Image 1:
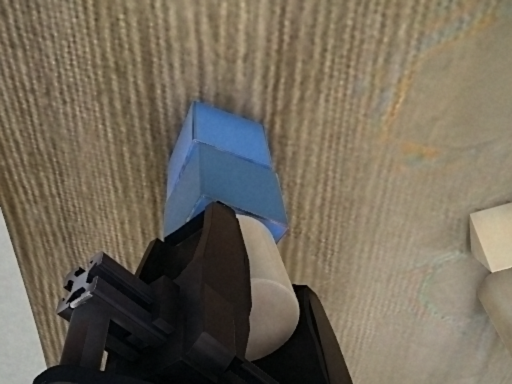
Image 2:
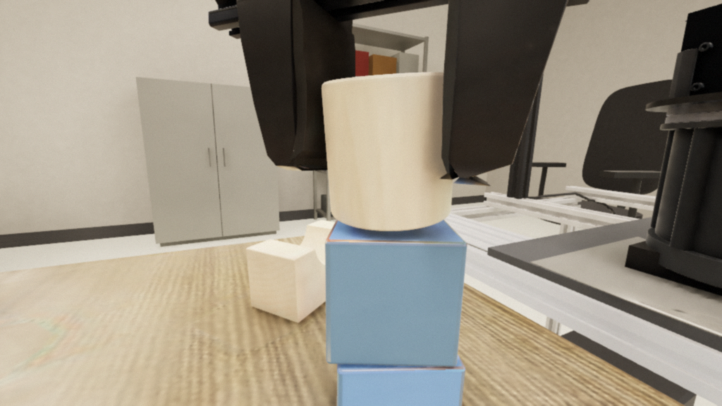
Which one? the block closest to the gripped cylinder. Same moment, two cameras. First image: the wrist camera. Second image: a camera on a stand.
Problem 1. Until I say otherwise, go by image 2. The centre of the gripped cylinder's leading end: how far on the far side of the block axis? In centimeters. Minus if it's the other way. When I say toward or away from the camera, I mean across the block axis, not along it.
0.0

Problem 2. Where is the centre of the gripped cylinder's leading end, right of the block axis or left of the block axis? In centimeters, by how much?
Left, 0.1 cm

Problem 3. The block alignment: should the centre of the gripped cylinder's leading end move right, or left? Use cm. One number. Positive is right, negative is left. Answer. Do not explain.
+0.1

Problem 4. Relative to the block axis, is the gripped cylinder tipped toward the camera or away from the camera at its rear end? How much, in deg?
Toward, 8 degrees

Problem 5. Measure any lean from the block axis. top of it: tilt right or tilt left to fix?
right

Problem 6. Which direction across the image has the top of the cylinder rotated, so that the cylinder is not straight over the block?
Left
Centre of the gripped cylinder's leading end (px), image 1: (227, 254)
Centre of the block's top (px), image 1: (224, 245)
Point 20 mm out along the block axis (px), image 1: (228, 292)
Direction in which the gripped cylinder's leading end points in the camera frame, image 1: [-0.20, -0.51, 0.84]
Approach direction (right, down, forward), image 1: [-0.09, -0.59, 0.80]
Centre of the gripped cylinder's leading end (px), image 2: (389, 208)
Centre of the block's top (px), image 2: (391, 223)
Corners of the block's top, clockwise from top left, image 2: (338, 209), (438, 211), (470, 243), (324, 240)
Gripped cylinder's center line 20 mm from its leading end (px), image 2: (388, 125)
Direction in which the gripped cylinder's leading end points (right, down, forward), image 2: [0.04, 0.95, 0.32]
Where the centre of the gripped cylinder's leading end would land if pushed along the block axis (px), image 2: (389, 223)
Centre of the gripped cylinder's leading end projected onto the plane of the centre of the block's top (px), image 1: (226, 245)
